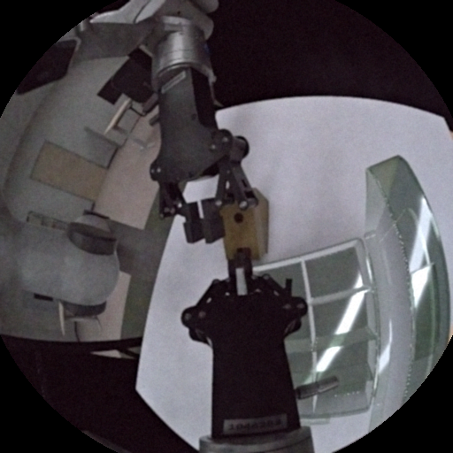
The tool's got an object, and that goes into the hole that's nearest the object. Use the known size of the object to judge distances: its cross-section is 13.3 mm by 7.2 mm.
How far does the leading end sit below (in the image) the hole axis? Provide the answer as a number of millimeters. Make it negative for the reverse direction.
+0.8

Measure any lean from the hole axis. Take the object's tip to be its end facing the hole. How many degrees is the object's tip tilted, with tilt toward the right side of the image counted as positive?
-26.3°

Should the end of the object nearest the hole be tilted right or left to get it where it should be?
right
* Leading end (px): [238, 255]
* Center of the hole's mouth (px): [244, 252]
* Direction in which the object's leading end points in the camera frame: [0.01, -0.29, 0.96]
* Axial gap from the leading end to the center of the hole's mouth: 9.7 mm
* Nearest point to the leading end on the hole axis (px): [240, 255]
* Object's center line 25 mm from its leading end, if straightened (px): [228, 264]
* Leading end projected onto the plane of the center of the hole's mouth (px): [241, 252]
